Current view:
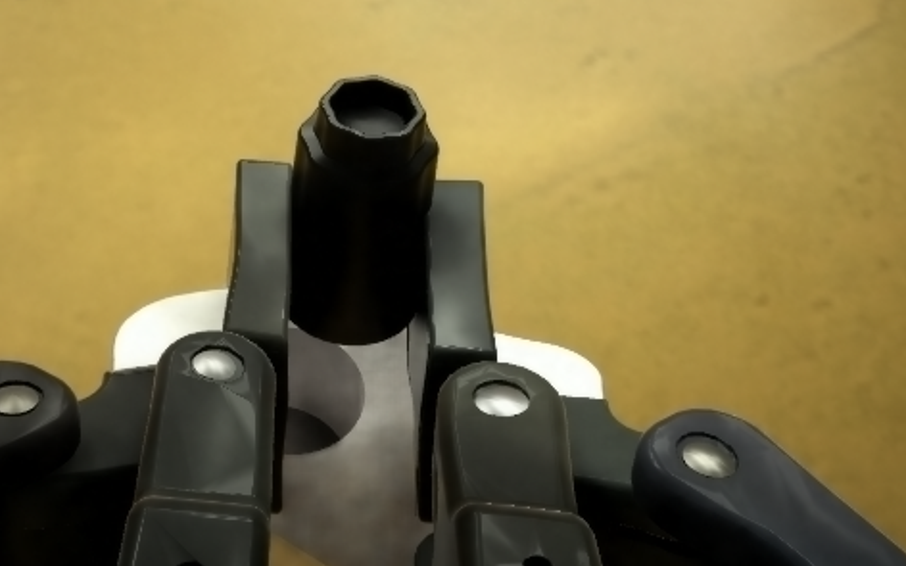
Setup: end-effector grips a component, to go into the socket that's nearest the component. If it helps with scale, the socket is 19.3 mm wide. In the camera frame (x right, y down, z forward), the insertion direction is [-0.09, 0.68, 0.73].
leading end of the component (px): x=347, y=295
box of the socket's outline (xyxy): [210, 327, 365, 454]
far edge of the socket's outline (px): x=298, y=328
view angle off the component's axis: 45 deg
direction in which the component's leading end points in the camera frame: [-0.08, 0.76, 0.65]
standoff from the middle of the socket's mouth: 15.2 mm
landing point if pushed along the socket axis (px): x=335, y=370
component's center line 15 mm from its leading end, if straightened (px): x=361, y=213
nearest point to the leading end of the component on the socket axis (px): x=298, y=314
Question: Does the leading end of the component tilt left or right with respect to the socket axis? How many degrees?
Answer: 1 deg right
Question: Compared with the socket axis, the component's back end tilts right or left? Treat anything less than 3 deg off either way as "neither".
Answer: neither
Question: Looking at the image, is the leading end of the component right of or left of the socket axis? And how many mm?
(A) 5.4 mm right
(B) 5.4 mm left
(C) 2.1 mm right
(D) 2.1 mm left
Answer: A
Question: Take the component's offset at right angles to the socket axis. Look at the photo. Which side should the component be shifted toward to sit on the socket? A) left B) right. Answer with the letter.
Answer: A
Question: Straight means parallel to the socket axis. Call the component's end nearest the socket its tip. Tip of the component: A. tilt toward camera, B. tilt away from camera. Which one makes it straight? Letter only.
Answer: B
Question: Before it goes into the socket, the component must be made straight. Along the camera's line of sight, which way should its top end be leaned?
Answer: Toward the camera
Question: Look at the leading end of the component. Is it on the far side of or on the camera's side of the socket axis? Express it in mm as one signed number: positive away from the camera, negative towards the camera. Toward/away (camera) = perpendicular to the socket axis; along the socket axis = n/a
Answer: +4.0
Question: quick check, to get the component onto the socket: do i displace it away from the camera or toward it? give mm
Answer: toward the camera, 4.0 mm
